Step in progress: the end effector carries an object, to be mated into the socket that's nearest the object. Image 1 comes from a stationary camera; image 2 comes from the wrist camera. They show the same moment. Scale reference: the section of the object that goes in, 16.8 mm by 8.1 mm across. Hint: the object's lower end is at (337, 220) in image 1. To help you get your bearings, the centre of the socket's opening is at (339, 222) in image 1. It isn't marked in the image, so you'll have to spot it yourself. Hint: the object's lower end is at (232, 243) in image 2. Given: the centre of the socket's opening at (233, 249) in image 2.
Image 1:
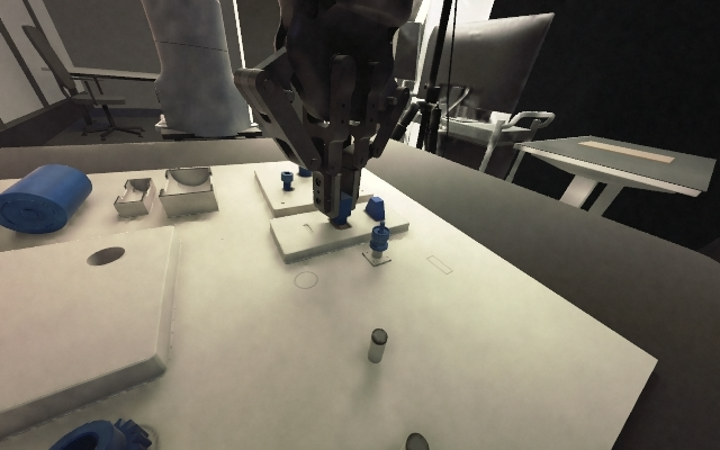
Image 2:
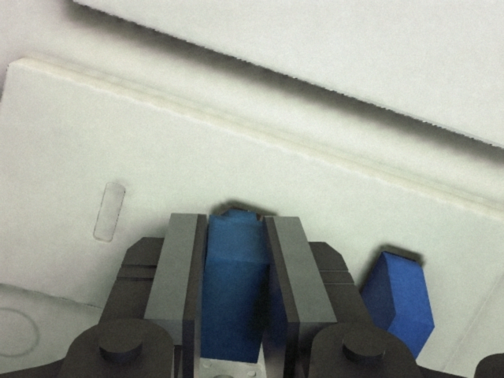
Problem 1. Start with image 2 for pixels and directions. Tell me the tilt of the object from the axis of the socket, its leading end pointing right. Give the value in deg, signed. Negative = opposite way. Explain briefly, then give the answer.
Leading end at (232, 243)
20 mm back along its center line: (233, 293)
If it were straight, that would be at (233, 294)
The difference has a component of 0.2 px right
At about 5.36 px/mm, that's 0.2 / 5.36 = 0.0 mm
Its rear end leans asin(0.0 / 20) = 0° that way
Final answer: 0
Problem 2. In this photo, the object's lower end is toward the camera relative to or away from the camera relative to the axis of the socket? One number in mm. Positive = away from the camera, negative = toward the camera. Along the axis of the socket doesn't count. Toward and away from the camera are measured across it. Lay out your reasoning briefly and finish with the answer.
Image 2: leading end at (232, 243), socket at (233, 249)
Image 1: leading end at (337, 220), socket at (339, 222)
Let g be the gap along the axis, d the offset away from image 2's camera, and s the offset to the right in image 2
s ≈ -0.2 mm
In image 2 it looks -1.3 mm out along the axis: 0.48 g + 0.88 d = -1.3
In image 1 it looks 1.2 mm out along the axis: 0.85 g - 0.37 d + 0.39 s = 1.2
Solving: g = 0.7 mm, d = -1.9 mm
Final answer: -1.9
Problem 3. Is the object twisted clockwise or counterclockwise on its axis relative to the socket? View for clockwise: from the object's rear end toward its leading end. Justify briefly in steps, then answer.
Across its leading end, its midline runs from (214, 241) to (249, 246)
Matched to the socket, that would run from (215, 238) to (249, 248)
So it's rolled about 10° counterclockwise
Final answer: counterclockwise
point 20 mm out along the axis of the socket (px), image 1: (340, 202)
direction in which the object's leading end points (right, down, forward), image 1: [-0.09, 0.85, 0.53]
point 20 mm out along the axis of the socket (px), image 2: (234, 300)
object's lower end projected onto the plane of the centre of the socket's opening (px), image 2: (232, 242)
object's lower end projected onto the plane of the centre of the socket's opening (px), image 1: (337, 221)
